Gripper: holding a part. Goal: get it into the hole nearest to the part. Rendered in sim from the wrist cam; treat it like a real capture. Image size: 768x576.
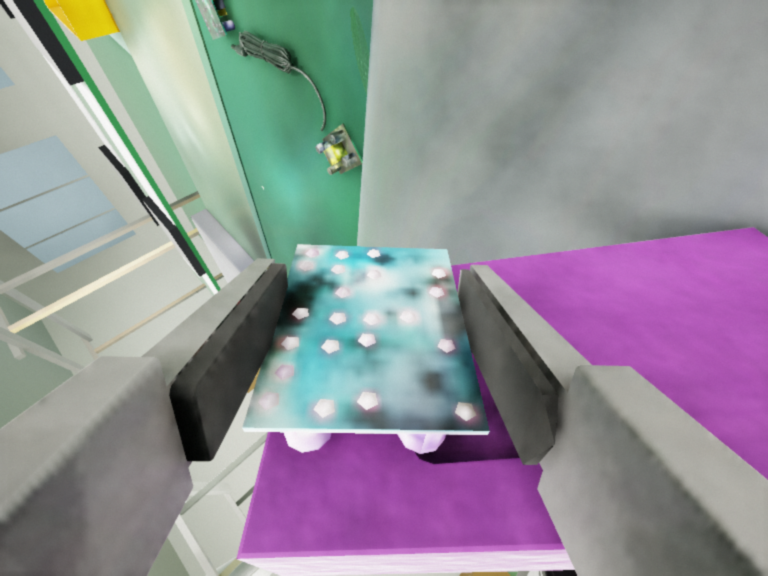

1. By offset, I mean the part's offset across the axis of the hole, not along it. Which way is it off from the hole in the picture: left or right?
Left
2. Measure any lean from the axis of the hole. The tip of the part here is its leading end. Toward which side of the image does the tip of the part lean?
Left
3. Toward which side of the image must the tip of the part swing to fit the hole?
Right
